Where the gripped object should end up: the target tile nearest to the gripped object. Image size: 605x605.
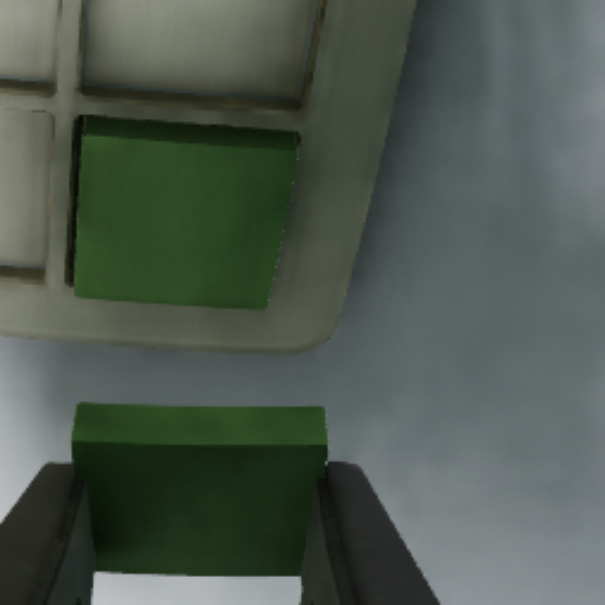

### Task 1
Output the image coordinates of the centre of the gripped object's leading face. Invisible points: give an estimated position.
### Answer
(200, 478)
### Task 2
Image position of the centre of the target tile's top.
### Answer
(180, 229)
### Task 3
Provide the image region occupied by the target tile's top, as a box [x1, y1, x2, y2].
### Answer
[72, 133, 301, 312]
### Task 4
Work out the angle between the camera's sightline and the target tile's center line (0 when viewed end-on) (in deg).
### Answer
38°
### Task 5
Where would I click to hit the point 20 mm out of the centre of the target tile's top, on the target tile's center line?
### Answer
(183, 345)
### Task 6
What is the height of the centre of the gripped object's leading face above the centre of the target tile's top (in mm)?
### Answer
26.6 mm
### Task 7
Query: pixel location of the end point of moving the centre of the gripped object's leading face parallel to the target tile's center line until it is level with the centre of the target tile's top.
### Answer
(193, 317)
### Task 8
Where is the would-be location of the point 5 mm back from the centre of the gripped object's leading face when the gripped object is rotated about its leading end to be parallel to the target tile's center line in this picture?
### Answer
(201, 515)
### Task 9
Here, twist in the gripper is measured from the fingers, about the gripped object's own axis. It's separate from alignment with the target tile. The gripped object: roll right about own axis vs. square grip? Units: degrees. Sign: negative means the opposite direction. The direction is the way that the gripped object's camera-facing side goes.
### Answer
-1
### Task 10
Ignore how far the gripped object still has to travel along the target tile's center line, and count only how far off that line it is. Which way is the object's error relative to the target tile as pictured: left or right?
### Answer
Right
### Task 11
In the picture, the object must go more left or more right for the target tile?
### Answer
More left
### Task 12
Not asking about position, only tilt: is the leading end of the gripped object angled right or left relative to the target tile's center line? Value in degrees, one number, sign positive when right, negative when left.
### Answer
3
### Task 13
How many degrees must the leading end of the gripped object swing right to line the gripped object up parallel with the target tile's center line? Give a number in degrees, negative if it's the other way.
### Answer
-3
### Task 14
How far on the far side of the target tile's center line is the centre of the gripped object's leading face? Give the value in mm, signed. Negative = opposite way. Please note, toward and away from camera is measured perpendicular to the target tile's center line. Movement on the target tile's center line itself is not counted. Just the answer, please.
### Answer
14.6
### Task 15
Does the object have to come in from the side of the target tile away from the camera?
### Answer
Yes
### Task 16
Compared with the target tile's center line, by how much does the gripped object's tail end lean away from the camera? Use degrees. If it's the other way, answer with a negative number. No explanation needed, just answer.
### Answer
0
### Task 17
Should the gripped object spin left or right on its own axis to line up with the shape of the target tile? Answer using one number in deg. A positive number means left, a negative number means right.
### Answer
-6
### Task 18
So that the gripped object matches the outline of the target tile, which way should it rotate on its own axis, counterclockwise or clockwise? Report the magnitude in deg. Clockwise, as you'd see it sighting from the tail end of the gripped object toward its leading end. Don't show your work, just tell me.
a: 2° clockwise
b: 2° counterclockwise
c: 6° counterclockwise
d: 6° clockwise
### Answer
d
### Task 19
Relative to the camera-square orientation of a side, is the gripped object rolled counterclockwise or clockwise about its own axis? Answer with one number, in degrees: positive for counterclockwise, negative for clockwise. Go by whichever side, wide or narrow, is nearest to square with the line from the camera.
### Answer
1
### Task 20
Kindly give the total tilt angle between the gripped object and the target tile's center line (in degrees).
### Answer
3°
